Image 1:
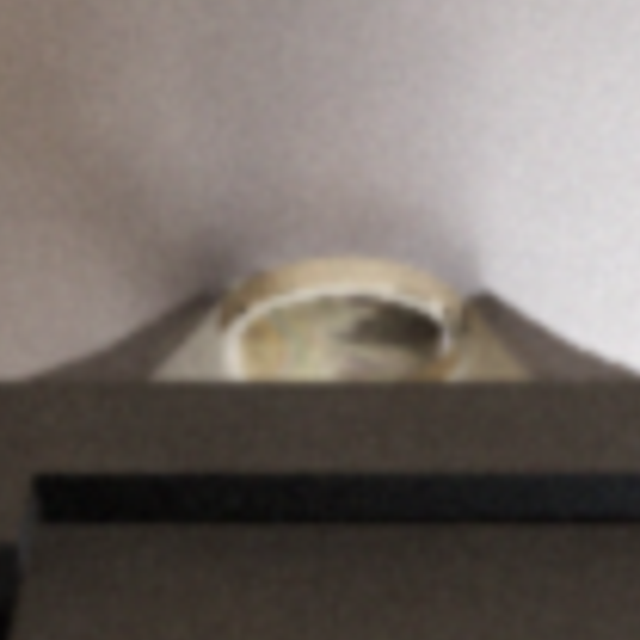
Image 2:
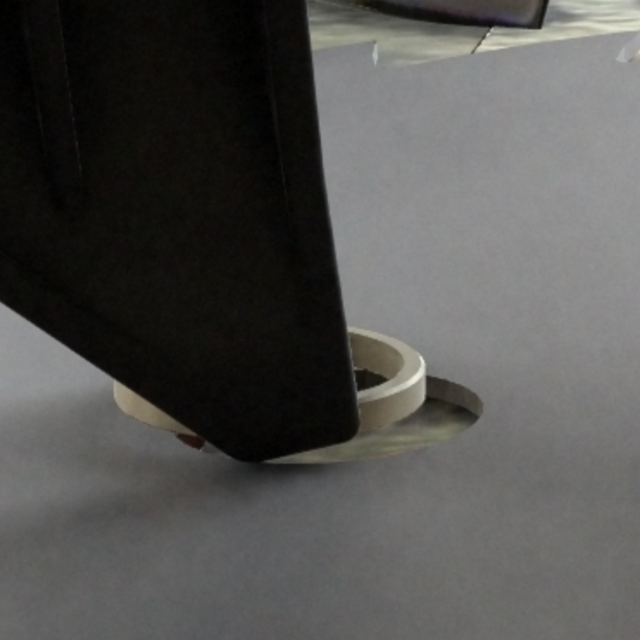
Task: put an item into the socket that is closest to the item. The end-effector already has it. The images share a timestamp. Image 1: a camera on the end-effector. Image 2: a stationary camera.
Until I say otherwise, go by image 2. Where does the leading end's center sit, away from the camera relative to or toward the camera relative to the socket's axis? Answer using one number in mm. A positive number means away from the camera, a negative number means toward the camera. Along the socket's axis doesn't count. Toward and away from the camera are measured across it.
2
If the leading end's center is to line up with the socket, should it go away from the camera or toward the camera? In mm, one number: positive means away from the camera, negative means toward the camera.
-2
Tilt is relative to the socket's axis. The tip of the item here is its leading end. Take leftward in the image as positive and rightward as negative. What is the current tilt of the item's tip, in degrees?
3.2°
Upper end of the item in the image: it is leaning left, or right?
right
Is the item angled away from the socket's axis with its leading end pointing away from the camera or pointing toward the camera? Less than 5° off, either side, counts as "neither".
neither
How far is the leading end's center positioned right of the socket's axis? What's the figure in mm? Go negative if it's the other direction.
-5
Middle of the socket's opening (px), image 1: [317, 342]
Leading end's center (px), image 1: [345, 330]
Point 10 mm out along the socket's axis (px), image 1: [316, 425]
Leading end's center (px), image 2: [269, 396]
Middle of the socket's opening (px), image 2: [327, 415]
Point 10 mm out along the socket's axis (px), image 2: [321, 316]
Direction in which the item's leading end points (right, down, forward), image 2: [0.01, 0.97, 0.25]
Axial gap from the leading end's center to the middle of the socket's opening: 2 mm
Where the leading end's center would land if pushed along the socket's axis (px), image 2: [270, 411]
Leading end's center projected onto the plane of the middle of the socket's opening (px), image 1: [345, 317]
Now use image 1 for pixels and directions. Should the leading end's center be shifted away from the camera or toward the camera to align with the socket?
Away
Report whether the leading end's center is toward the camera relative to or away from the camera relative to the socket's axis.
Toward
